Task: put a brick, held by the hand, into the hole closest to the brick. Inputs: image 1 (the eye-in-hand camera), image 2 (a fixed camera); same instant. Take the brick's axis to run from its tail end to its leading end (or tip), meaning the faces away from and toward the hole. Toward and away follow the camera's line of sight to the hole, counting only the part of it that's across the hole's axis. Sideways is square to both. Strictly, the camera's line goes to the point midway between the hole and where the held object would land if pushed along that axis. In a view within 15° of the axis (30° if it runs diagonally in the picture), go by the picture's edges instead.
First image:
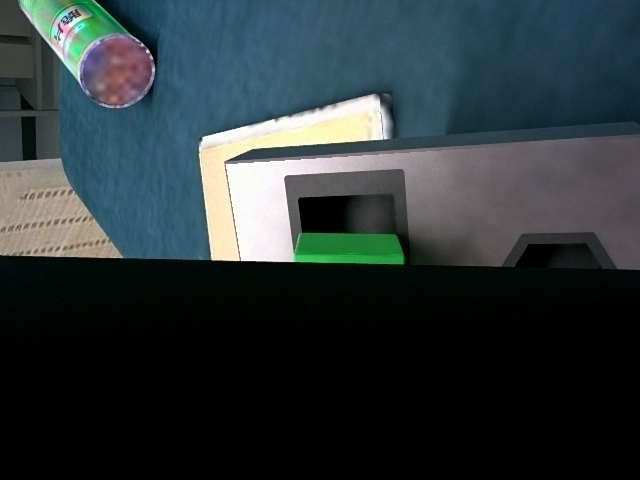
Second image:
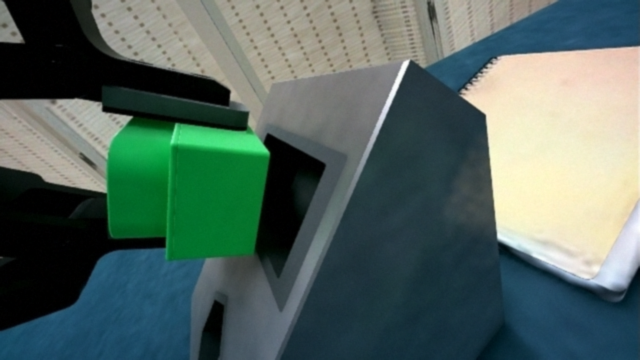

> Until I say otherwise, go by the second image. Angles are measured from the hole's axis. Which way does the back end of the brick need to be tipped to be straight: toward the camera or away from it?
The back end needs to be tipped toward the camera.
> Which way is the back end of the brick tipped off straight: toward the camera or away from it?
The back end is tipped away from the camera.
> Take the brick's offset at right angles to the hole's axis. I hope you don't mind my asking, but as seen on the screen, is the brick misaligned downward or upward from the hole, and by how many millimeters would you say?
Upward, 3.4 mm
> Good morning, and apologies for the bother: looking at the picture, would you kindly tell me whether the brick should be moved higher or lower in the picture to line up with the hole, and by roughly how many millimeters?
Lower, by 3.4 mm
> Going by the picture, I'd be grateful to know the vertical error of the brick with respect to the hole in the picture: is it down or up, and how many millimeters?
Up, 3.4 mm
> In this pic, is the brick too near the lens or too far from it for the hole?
Too far
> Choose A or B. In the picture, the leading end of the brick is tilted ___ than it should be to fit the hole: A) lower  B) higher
B
